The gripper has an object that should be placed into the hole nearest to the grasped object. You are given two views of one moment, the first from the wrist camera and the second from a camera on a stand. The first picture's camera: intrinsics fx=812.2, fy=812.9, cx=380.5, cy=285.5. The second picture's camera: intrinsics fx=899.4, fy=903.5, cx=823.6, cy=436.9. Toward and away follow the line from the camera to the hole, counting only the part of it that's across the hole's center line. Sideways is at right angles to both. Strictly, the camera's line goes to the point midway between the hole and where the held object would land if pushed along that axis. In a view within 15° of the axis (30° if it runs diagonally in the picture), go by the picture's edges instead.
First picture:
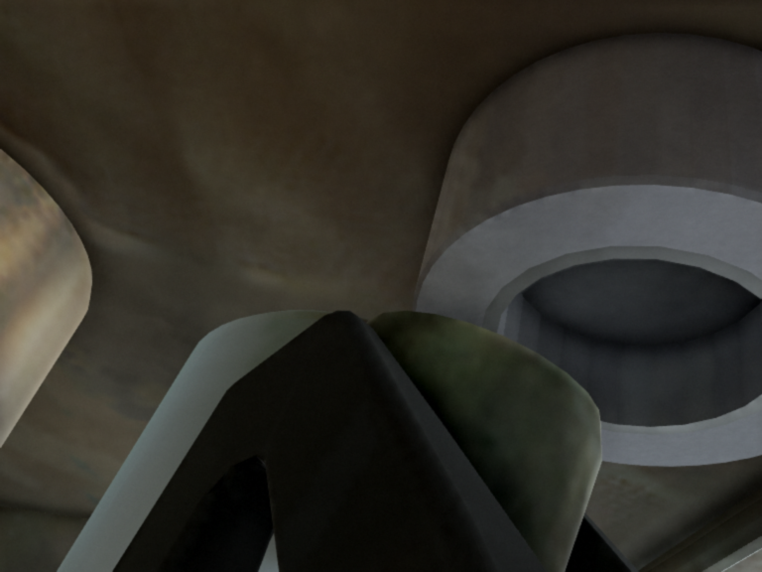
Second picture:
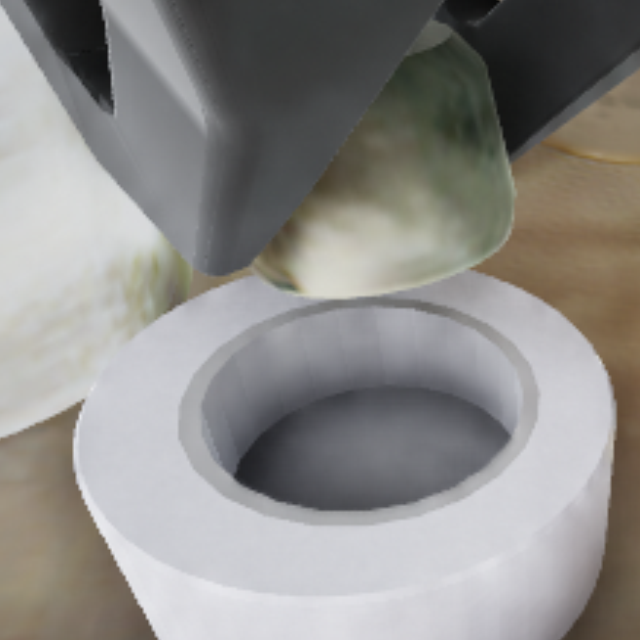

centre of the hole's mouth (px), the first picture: (634, 352)
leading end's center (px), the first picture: (477, 381)
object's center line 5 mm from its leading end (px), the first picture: (455, 431)
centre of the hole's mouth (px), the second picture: (370, 398)
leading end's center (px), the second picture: (388, 242)
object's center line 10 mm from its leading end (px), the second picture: (352, 132)
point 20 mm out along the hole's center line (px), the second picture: (335, 195)
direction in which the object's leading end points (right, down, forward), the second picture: [0.02, 0.81, 0.59]
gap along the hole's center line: 0.0067 m
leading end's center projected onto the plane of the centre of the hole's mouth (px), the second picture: (396, 301)
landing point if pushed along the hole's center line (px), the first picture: (487, 321)
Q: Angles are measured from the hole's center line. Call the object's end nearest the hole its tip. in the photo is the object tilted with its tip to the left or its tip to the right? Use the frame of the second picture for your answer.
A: right
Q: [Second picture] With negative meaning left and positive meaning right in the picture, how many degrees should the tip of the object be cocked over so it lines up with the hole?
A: -9°
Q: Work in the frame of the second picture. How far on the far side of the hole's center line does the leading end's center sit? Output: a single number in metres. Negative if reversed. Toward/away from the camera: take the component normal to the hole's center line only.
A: 0.0131
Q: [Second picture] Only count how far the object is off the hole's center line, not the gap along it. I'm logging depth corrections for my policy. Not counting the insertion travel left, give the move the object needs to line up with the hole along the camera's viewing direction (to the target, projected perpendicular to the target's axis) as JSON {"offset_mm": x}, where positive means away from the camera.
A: {"offset_mm": -13.1}
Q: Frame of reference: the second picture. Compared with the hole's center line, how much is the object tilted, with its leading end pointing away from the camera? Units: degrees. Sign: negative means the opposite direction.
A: -14
